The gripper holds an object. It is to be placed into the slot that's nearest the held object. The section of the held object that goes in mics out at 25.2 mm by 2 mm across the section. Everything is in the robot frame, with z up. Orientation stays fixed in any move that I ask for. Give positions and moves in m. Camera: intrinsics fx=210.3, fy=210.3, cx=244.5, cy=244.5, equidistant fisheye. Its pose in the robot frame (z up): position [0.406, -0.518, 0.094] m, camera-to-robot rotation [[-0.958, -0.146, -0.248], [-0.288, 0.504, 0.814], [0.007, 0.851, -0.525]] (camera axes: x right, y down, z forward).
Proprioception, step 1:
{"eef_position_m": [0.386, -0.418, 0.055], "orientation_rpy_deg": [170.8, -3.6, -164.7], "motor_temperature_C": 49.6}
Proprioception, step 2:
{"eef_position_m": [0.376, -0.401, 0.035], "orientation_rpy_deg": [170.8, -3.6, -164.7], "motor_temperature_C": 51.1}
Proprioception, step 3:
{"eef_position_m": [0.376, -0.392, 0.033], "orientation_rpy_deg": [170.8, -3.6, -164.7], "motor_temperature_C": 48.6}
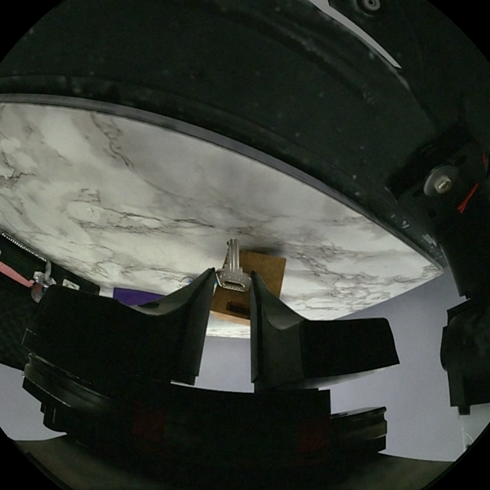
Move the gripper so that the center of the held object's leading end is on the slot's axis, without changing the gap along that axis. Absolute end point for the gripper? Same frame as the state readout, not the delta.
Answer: [0.368, -0.395, 0.048]
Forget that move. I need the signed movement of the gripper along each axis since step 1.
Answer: [-0.010, 0.026, -0.022]
